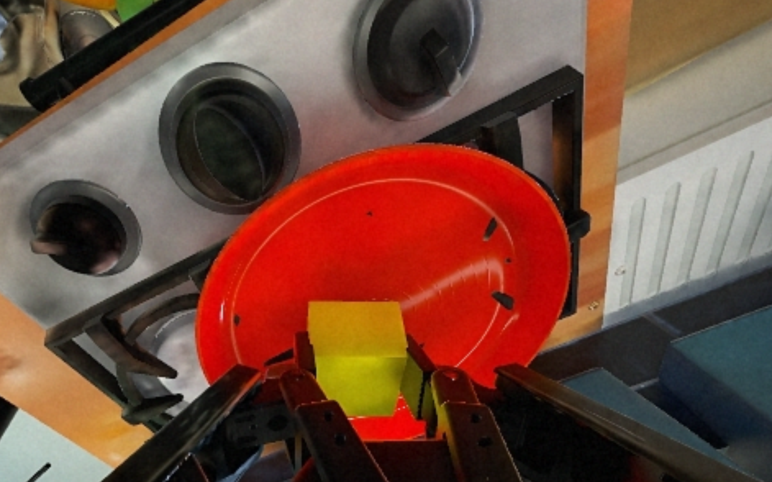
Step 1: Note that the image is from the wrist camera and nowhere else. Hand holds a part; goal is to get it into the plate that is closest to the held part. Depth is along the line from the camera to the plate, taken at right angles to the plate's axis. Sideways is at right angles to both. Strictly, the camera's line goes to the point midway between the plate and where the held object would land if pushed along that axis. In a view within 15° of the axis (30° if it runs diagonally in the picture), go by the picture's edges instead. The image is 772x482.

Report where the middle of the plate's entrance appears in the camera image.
[382, 342]

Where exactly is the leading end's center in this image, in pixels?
[349, 334]

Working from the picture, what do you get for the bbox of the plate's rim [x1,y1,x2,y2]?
[200, 150, 566, 446]

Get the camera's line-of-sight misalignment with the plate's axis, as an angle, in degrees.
45°

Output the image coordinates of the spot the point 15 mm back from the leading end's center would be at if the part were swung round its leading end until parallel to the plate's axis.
[356, 356]

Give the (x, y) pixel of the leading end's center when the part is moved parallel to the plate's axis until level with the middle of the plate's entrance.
[347, 330]

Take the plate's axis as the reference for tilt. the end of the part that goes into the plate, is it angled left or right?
right

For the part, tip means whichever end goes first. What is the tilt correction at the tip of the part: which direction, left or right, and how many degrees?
Left, 6°

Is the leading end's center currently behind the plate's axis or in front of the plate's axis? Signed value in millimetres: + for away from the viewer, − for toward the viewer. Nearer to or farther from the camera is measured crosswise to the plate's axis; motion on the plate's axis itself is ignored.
-15.7
